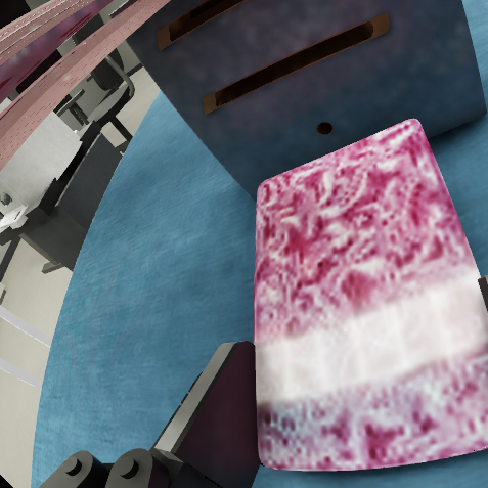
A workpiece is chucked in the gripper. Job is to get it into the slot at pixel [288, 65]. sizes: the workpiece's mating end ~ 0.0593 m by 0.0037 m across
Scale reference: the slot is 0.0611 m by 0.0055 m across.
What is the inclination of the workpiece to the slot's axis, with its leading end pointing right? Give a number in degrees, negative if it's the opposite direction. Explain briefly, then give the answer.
Leading end at x=331, y=155
50 mm back along its center line: x=352, y=311
If it were straight, that would be at x=348, y=304
The difference has a component of 4.3 px right
At about 4.49 px/mm, that's 4.3 / 4.49 = 1.0 mm
Its back end leans asin(1.0 / 50) = 1° that way, so its leading end points left
So: -1
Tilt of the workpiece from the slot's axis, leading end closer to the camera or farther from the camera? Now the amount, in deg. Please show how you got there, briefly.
If it were straight, the workpiece would be seen about 41° from end-on
It's seen about 46° from end-on
Its back end leans 46 - 41 = 5° farther from the camera, so its leading end points closer to the camera
So: 5° closer
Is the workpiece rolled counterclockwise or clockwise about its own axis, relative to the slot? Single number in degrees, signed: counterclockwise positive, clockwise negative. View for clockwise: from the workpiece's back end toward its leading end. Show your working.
Across its leading end, its midline runs from x=257, y=186 to x=416, y=119
Matched to the slot, that would run from x=254, y=184 to x=418, y=122
So it's rolled about 3° counterclockwise
So: 3
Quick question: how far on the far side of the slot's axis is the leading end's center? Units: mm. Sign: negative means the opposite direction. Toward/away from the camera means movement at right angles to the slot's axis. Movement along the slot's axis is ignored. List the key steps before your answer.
Leading end at x=331, y=155, slot at x=288, y=65
Gap along the axis ≈ 21.1 mm
Pushed straight in, it lands at x=327, y=117
Its miss has a component of 53.1 px farther from the camera
Scale that way ≈ 2.49 px/mm
Offset = 53.1 / 2.49 = 21.3 mm
So: 21.3
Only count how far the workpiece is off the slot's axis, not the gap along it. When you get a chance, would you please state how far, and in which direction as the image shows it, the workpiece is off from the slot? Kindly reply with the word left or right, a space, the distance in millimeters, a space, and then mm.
right 13.5 mm
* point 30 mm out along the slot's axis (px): x=282, y=117
